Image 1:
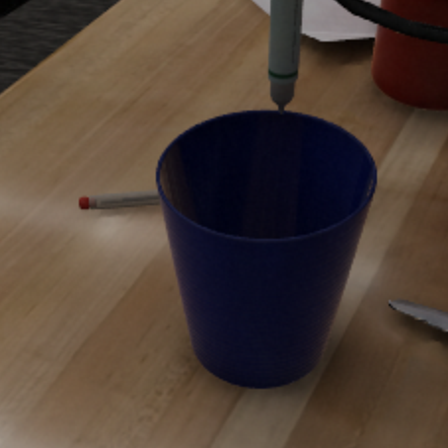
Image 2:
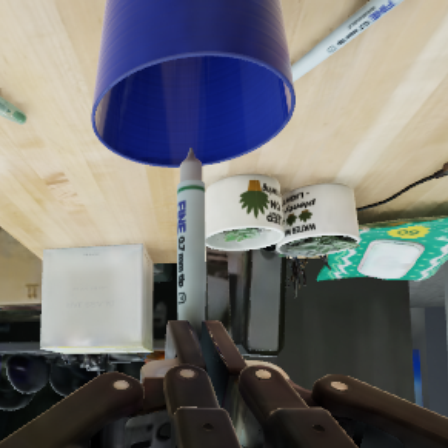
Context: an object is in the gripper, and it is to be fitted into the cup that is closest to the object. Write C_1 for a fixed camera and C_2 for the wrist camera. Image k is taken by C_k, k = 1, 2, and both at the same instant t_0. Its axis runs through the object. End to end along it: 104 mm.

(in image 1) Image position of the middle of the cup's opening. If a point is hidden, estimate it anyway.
(264, 168)
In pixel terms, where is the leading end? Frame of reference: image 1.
(281, 113)
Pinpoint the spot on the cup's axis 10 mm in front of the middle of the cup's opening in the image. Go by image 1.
(265, 146)
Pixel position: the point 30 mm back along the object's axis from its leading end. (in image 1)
(285, 36)
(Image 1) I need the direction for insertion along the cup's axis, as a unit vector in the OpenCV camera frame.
[0.07, 0.70, 0.71]
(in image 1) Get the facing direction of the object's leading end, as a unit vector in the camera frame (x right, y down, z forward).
[0.07, 0.70, 0.71]
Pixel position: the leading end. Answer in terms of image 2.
(191, 148)
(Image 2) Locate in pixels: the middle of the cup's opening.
(189, 122)
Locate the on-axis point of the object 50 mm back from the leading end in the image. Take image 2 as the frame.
(191, 275)
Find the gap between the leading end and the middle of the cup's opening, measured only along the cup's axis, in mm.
17 mm
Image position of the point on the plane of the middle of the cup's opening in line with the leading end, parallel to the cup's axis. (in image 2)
(190, 106)
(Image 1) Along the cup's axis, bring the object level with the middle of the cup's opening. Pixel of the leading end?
(278, 152)
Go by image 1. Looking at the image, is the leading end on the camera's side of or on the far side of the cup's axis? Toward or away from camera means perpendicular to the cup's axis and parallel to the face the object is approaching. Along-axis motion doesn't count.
Far side
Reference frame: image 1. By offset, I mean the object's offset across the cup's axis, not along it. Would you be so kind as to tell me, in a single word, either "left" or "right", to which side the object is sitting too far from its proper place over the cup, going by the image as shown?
right
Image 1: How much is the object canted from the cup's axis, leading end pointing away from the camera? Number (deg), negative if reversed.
-0.1
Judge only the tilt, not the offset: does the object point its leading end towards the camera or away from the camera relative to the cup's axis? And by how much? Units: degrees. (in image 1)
Towards, 0.1°
